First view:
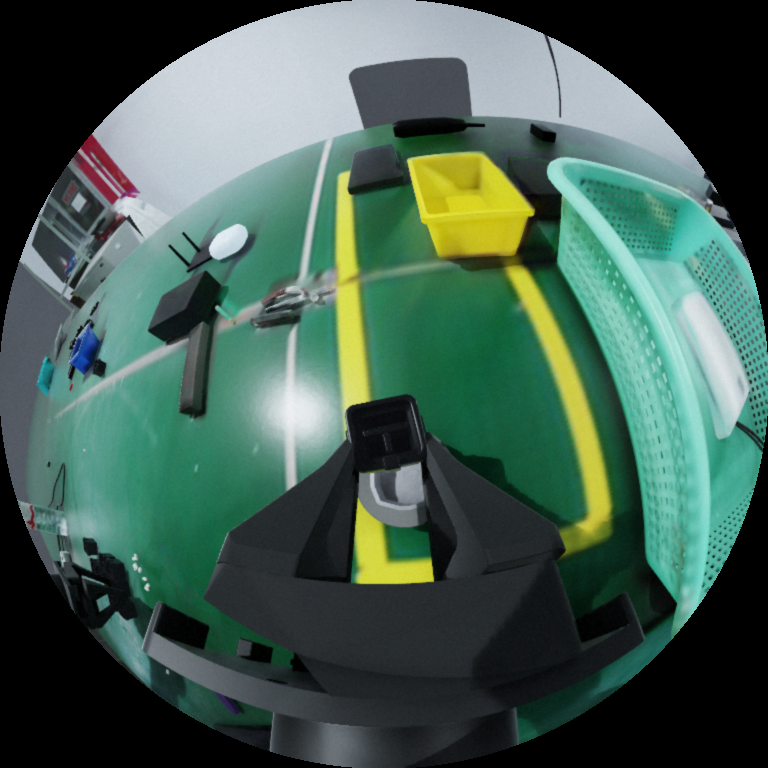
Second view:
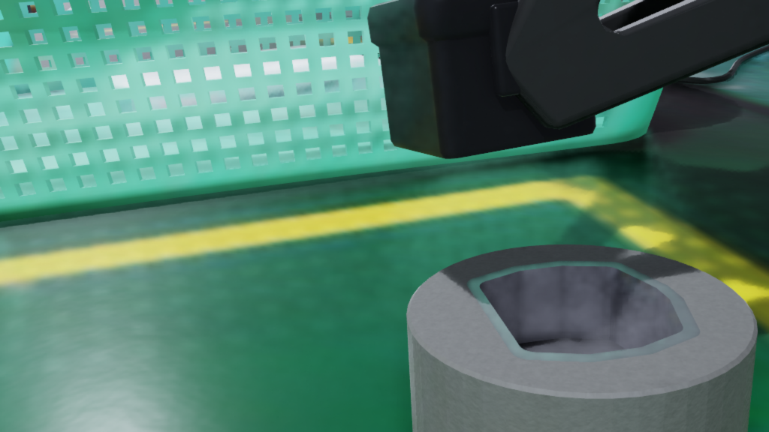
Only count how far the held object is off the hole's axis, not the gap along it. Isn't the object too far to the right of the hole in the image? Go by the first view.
No
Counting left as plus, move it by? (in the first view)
-3.0 mm
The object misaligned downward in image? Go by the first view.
No
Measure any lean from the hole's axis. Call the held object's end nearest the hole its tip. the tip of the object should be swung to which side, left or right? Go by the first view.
right
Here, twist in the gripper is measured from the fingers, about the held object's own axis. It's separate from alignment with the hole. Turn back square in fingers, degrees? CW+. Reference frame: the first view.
+10°
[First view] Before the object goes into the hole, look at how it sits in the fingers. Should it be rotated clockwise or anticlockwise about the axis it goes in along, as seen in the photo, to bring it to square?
It should be rotated clockwise.
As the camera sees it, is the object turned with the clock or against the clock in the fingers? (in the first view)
against
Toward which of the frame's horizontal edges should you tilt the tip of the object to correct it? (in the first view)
Toward the top edge
